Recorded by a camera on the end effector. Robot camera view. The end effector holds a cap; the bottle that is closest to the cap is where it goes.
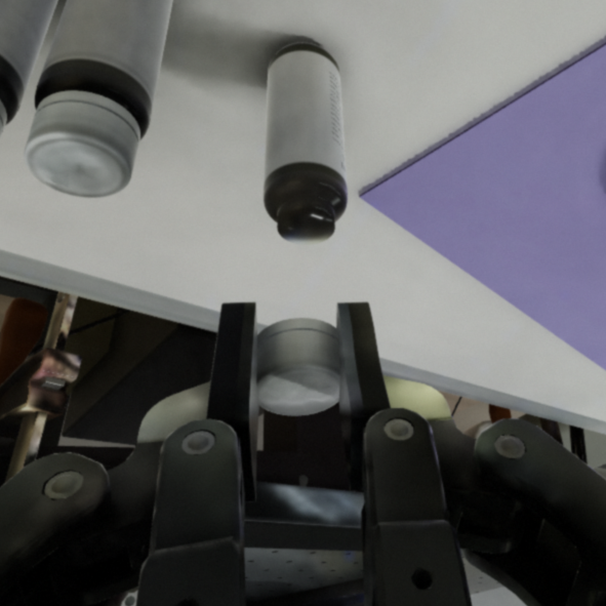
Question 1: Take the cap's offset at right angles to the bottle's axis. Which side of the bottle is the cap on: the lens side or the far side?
the lens side
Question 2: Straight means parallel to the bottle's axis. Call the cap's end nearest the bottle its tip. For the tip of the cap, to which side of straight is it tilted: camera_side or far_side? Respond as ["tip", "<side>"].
["tip", "far_side"]
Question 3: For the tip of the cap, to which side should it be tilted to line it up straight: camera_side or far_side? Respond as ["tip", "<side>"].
["tip", "camera_side"]
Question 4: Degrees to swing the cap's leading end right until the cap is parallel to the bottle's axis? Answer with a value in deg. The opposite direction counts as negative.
0.9
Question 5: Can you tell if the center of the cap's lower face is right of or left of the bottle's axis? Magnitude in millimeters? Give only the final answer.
2 mm left
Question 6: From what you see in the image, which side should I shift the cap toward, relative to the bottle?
The right
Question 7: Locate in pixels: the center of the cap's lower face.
(299, 344)
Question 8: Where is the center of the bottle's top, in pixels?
(306, 228)
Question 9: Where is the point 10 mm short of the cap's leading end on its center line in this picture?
(300, 379)
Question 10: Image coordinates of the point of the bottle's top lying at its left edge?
(276, 228)
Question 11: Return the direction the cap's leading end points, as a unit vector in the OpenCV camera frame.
[-0.16, -0.70, 0.69]
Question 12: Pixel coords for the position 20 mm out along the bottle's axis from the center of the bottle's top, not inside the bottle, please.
(307, 288)
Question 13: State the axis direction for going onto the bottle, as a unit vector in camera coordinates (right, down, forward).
[-0.12, -0.82, 0.57]
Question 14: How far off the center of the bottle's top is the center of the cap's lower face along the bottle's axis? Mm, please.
38 mm
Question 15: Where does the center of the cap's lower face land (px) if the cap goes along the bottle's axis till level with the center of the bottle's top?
(298, 220)
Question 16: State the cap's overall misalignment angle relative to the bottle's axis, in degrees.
10.0
